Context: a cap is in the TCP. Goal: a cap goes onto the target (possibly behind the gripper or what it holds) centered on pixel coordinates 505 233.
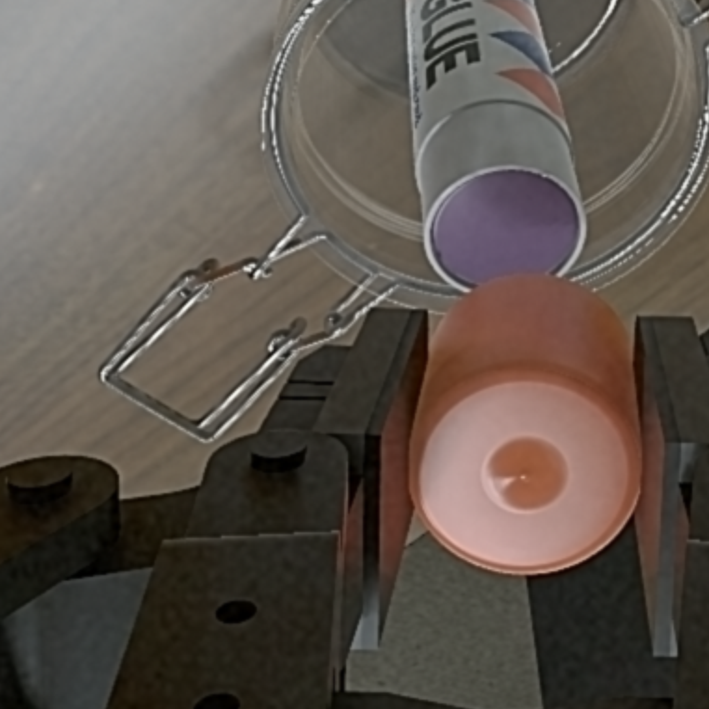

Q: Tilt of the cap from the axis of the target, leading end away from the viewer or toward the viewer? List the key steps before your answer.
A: Leading end at (531, 368)
20 mm back along its center line: (526, 451)
If it were straight, that would be at (550, 485)
The difference has a component of 32.4 px toward the viewer
At about 6.21 px/mm, that's 32.4 / 6.21 = 5.2 mm
Its back end leans asin(5.2 / 20) = 15° that way, so its leading end points away from the viewer
=> Away
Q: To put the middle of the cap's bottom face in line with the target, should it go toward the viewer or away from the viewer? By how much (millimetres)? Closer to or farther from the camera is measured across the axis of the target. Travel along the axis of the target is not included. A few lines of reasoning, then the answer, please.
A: Leading end at (531, 368), target at (505, 233)
Gap along the axis ≈ 30.5 mm
Pushed straight on, it lands at (509, 232)
Its miss has a component of 0.5 px toward the viewer
Scale that way ≈ 5.32 px/mm
Offset = 0.5 / 5.32 = 0.1 mm
=> 0.1 mm away
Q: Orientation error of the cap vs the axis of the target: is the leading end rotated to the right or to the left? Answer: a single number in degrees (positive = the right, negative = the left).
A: 6
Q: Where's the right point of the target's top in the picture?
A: (586, 219)
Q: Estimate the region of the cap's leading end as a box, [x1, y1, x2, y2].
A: [427, 272, 634, 461]
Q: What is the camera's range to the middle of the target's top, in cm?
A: 19.0 cm
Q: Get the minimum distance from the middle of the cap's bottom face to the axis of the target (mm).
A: 0.5
